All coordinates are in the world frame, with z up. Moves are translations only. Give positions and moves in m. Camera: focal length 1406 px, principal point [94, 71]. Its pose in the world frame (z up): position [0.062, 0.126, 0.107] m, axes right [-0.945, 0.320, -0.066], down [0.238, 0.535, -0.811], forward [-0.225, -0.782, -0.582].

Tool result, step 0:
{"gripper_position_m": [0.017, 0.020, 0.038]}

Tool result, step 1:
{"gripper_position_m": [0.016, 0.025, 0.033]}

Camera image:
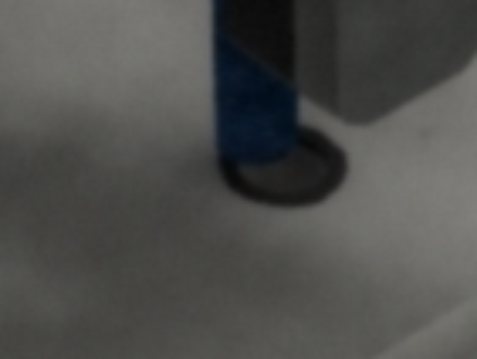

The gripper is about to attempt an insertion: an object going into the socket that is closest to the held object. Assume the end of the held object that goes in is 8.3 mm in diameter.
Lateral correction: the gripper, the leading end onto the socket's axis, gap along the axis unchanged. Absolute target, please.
[0.015, 0.028, 0.033]

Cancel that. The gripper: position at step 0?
[0.017, 0.020, 0.038]
